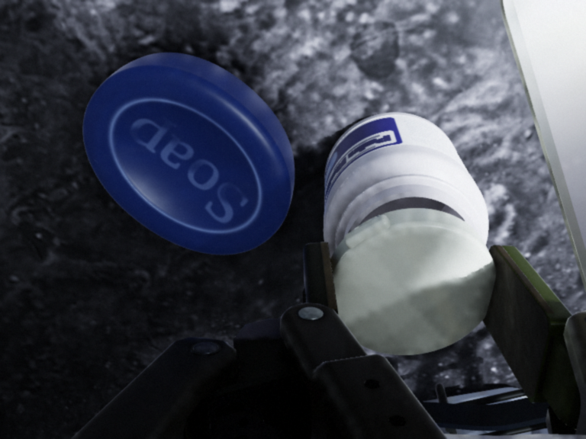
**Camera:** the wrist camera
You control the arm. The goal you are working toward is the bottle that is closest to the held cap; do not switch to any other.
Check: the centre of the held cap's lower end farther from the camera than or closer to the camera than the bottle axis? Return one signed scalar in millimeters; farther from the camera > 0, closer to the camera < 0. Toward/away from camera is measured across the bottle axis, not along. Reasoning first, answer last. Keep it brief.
Leading end at [407, 276], bottle at [411, 254]
Gap along the axis ≈ 7.3 mm
Pushed straight on, it lands at [404, 263]
Its miss has a component of 7.5 px farther from the camera
Scale that way ≈ 3.23 px/mm
Offset = 7.5 / 3.23 = 2.3 mm
So: 2.3
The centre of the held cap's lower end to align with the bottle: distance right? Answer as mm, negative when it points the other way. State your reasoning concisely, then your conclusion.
Leading end at [407, 276], bottle at [411, 254]
Gap along the axis ≈ 7.3 mm
Pushed straight on, it lands at [404, 263]
Its miss has a component of 8.7 px left
Scale that way ≈ 3.69 px/mm
Offset = 8.7 / 3.69 = 2.4 mm
So: 2.4
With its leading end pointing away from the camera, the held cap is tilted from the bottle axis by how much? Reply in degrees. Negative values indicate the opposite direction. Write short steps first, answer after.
Leading end at [407, 276]
10 mm back along its center line: [414, 300]
If it were straight, that would be at [412, 295]
The difference has a component of 5.6 px farther from the camera
At about 3.43 px/mm, that's 5.6 / 3.43 = 1.6 mm
Its rear end leans asin(1.6 / 10) = 9° that way, so its leading end points closer to the camera
So: -9
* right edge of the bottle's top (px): [479, 238]
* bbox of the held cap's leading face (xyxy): [326, 207, 489, 337]
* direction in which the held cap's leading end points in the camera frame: [-0.01, -0.54, 0.84]
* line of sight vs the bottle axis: 28 deg
